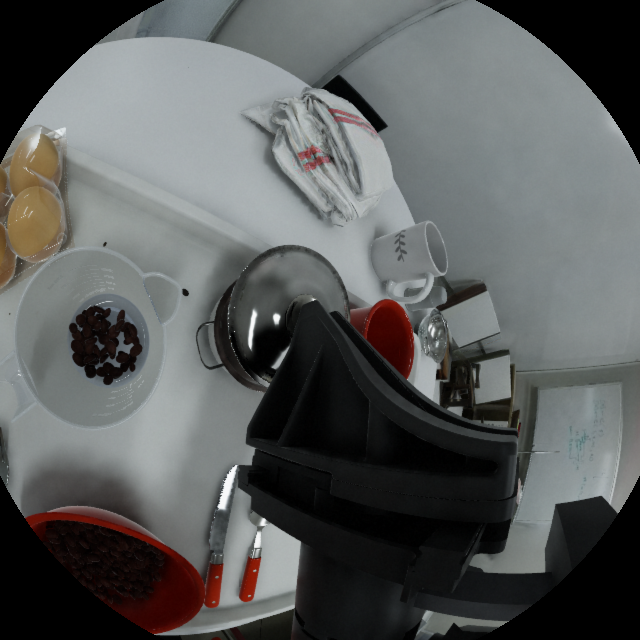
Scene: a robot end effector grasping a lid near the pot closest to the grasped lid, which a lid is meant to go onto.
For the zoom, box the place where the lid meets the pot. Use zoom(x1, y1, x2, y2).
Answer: zoom(90, 230, 370, 510)
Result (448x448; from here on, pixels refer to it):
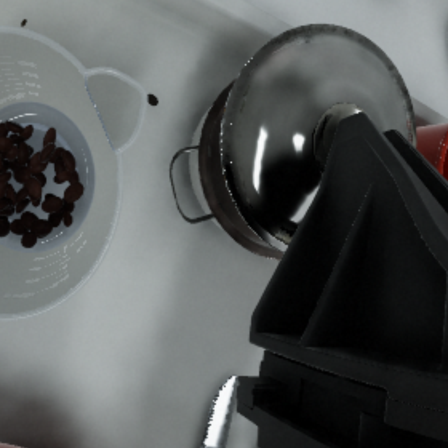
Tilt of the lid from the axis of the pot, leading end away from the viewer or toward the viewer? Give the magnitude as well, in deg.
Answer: Away, 1°
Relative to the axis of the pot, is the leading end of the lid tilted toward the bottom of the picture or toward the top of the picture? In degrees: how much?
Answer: Up, 7°
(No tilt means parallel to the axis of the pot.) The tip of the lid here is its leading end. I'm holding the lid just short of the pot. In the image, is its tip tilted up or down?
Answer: Up
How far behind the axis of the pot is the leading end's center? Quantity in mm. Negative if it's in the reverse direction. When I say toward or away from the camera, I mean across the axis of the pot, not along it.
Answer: -8.3
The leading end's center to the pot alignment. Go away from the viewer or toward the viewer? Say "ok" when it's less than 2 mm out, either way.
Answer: Away
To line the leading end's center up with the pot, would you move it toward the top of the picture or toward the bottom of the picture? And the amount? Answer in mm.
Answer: Down, 5.6 mm
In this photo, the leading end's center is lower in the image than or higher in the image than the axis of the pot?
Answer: Higher
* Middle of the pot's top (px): (294, 160)
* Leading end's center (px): (334, 142)
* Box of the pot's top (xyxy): [198, 62, 370, 260]
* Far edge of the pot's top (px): (369, 150)
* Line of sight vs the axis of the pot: 31°
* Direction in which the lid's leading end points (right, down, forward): [-0.65, -0.03, 0.76]
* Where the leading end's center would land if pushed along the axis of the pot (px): (278, 151)
